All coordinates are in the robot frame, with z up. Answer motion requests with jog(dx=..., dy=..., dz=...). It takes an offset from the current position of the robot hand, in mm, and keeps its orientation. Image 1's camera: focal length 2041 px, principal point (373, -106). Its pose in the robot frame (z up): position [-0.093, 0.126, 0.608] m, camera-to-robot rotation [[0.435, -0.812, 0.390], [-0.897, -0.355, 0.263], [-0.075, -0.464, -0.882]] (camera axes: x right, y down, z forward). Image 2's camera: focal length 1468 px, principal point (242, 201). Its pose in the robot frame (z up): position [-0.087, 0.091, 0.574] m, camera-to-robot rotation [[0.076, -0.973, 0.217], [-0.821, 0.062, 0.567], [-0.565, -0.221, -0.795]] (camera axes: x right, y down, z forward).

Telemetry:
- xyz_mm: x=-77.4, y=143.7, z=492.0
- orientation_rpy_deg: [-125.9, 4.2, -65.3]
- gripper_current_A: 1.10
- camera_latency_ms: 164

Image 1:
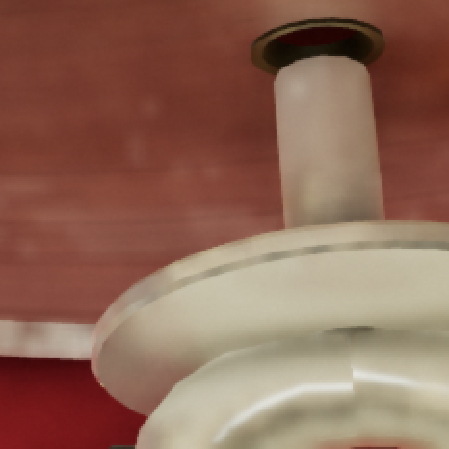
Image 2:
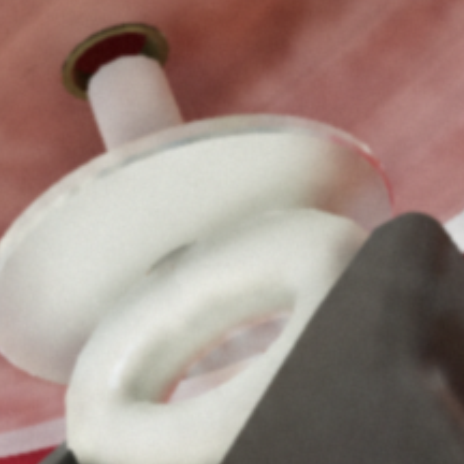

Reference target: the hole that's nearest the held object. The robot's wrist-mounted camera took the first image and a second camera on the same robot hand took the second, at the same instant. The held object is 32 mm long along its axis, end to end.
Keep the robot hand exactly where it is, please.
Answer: jog(dx=0.0, dy=0.0, dz=0.0)
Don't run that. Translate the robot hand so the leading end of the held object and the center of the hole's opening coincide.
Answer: jog(dx=1.4, dy=0.9, dz=0.1)
